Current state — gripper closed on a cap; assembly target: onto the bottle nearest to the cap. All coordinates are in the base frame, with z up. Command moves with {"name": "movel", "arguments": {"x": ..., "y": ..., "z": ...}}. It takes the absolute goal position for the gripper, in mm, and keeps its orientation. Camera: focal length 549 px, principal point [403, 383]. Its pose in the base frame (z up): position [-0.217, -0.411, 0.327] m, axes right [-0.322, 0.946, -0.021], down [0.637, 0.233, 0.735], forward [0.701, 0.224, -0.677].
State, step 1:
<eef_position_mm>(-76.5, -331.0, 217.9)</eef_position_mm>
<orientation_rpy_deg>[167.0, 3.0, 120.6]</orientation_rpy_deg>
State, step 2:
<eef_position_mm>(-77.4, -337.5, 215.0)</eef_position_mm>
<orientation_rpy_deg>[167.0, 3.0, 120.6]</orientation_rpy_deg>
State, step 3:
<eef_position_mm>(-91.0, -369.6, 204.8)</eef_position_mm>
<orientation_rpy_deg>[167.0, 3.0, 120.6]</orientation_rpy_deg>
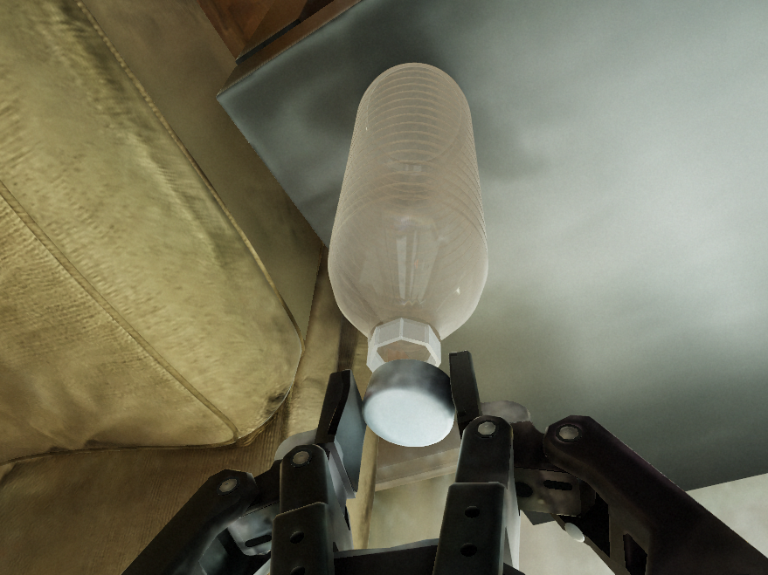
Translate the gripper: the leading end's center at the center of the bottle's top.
{"name": "movel", "arguments": {"x": -97.3, "y": -375.2, "z": 199.7}}
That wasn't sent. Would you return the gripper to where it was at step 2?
{"name": "movel", "arguments": {"x": -77.4, "y": -337.5, "z": 215.0}}
